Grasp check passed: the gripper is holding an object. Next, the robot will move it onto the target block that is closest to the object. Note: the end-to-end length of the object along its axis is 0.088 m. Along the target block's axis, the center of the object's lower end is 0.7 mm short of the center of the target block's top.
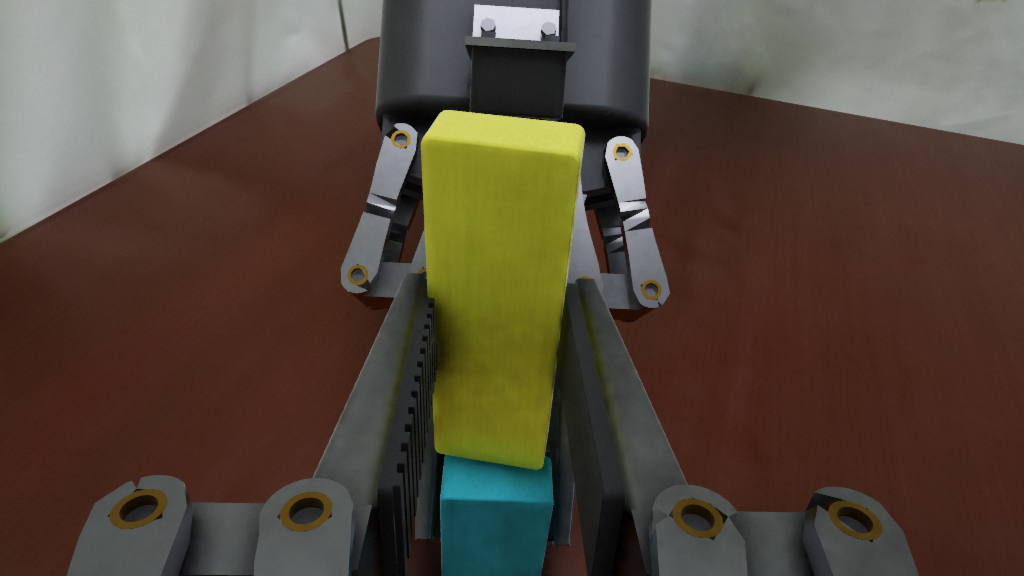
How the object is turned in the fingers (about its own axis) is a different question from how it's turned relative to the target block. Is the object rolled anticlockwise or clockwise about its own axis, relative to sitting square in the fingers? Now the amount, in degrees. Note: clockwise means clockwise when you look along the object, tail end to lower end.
10 degrees clockwise

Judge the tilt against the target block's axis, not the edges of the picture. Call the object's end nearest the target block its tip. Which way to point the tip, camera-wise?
Away from the camera.

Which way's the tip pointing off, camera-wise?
Toward the camera.

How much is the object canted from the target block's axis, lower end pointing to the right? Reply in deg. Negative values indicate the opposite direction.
1

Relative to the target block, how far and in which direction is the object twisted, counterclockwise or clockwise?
It's twisted 10° clockwise.

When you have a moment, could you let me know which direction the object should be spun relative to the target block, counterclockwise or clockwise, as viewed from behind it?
Counterclockwise

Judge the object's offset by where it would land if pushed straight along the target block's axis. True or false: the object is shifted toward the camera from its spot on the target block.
False

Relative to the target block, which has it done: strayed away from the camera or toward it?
away

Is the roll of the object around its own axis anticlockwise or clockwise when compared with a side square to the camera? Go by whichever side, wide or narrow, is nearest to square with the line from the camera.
Clockwise
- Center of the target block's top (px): [497, 475]
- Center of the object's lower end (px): [492, 442]
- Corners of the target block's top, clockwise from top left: [444, 450], [550, 453], [553, 502], [440, 499]
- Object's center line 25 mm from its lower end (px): [495, 376]
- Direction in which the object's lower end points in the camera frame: [-0.05, 0.79, 0.61]
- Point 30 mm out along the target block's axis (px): [502, 397]
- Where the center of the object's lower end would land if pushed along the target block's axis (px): [492, 444]
